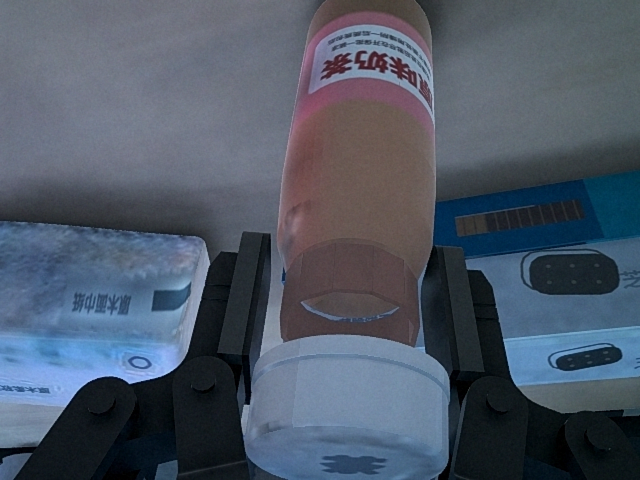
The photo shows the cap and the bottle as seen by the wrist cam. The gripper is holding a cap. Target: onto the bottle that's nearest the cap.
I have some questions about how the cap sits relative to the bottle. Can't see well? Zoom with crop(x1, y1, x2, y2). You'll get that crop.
crop(140, 100, 520, 480)
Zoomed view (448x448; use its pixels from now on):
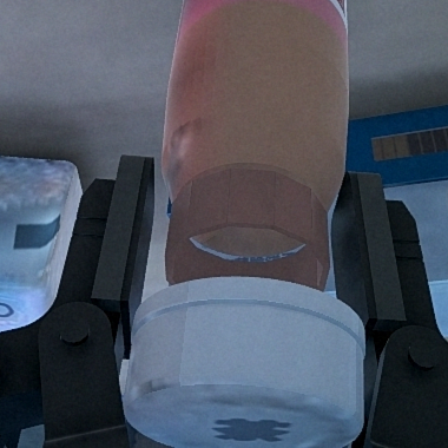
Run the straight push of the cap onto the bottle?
Not yet. Swing the cap's rear end 5° toward the viewer, pivoting on its leading end. Move the cap 0.7 mm to the left and 11.4 mm away from the viewer. Then guide it straight on.
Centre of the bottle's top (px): (245, 274)
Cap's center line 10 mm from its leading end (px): (245, 385)
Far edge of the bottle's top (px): (244, 317)
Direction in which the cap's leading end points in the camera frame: [0.08, -0.79, 0.60]
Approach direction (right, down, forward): [0.06, -0.73, 0.68]
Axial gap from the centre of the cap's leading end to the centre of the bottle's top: 19.5 mm
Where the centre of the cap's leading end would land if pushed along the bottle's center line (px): (250, 242)
